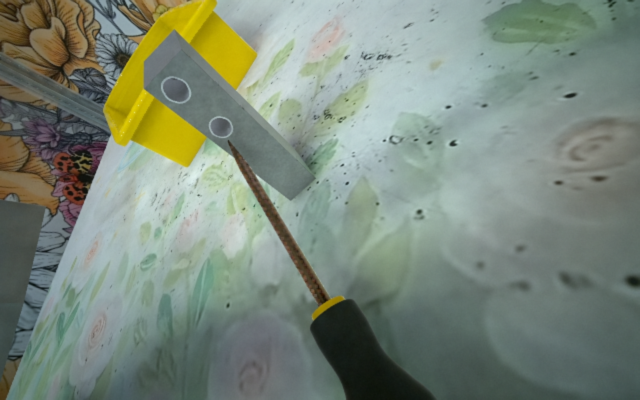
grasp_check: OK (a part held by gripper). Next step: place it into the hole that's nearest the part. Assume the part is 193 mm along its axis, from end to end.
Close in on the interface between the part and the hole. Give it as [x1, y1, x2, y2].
[180, 70, 280, 170]
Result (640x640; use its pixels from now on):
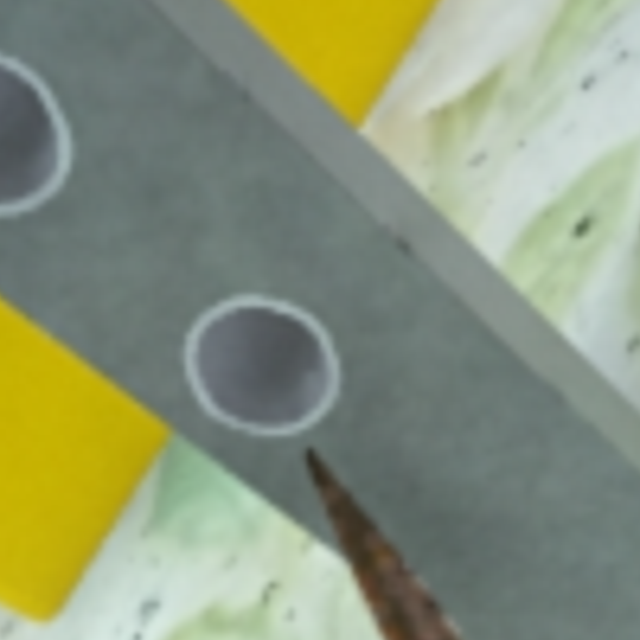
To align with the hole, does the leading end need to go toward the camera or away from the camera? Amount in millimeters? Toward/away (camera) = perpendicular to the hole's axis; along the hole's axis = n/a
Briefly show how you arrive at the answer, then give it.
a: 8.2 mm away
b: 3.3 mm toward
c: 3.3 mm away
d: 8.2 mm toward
Leading end at x=321, y=470, hole at x=263, y=367
Gap along the axis ≈ 3.6 mm
Pushed straight in, it lands at x=312, y=449
Its miss has a component of 93.7 px away from the camera
Scale that way ≈ 11.42 px/mm
Offset = 93.7 / 11.42 = 8.2 mm
Answer: d
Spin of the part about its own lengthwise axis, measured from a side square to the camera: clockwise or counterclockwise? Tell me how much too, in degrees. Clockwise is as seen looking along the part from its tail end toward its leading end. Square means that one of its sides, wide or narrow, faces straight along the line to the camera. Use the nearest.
4 degrees counterclockwise
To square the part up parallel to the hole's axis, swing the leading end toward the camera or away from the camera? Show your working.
If it were straight, the part would be seen about 29° from end-on
It's seen about 41° from end-on
Its tail end leans 41 - 29 = 12° away from the camera, so its leading end points toward the camera
Answer: away
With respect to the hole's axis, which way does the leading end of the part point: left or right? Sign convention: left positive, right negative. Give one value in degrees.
5
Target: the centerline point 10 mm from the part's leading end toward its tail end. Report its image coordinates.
x=365, y=544
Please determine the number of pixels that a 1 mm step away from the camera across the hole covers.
11.9
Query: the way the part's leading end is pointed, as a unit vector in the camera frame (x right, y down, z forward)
[-0.51, -0.69, 0.51]
